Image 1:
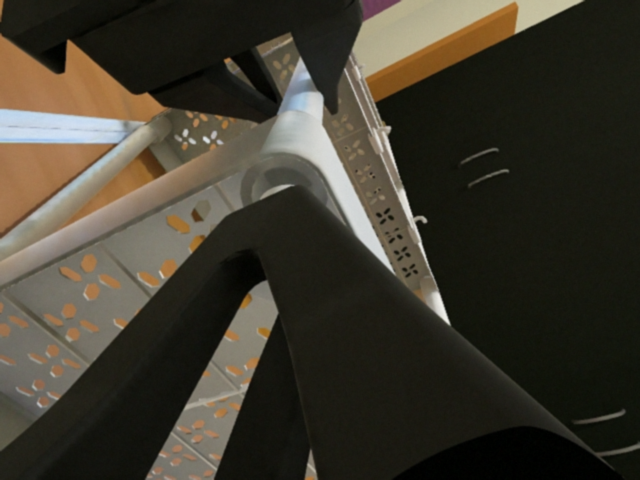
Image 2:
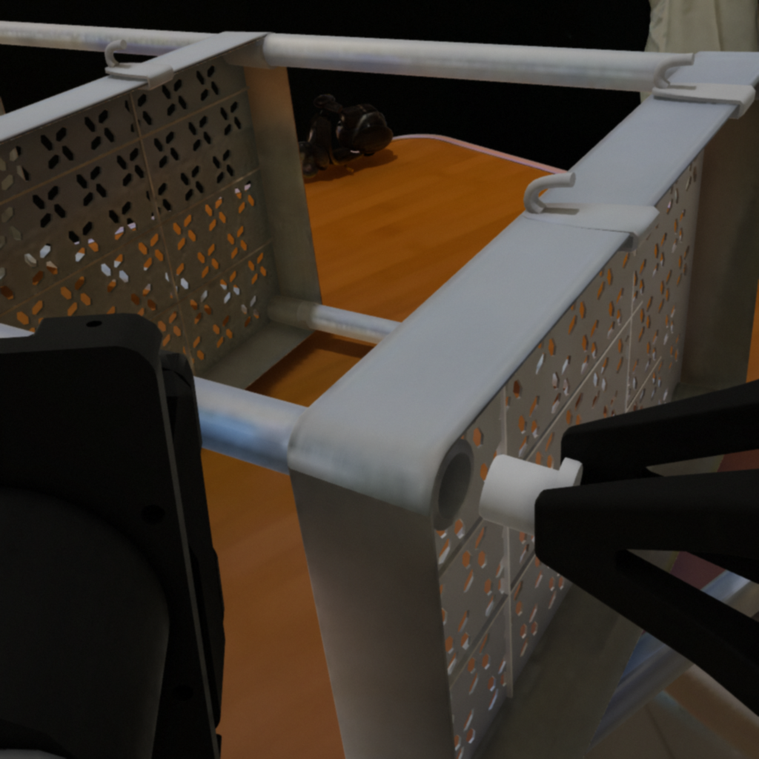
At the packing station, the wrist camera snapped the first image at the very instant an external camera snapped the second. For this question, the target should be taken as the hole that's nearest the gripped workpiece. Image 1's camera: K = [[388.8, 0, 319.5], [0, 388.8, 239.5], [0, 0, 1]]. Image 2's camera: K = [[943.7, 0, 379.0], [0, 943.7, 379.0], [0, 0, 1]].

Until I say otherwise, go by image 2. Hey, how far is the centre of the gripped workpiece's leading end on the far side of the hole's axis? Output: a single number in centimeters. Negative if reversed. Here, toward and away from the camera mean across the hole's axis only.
-0.21
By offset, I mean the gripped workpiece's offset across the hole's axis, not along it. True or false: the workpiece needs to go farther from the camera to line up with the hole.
True
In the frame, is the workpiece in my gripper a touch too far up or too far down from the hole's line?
up
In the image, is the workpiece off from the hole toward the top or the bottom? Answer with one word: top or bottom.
top
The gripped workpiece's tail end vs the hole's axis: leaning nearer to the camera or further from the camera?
further
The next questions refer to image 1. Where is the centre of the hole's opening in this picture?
[283, 197]
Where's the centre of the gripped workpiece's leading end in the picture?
[292, 209]
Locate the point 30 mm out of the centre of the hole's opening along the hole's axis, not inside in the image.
[261, 290]
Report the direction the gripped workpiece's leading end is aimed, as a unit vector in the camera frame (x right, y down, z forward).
[0.10, -0.70, 0.70]
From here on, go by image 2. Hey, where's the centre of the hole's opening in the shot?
[454, 485]
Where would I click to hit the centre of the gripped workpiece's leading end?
[488, 485]
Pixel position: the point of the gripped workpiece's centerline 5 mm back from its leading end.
[513, 493]
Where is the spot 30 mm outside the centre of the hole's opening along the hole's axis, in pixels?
[600, 530]
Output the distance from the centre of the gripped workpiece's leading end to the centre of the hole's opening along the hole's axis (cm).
0.76
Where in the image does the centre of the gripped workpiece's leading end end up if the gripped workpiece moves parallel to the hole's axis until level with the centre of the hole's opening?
[453, 474]
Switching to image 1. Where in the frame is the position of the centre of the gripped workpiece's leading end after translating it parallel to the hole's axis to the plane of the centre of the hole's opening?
[295, 191]
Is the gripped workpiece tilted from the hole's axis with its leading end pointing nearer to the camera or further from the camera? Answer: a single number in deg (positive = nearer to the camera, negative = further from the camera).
12
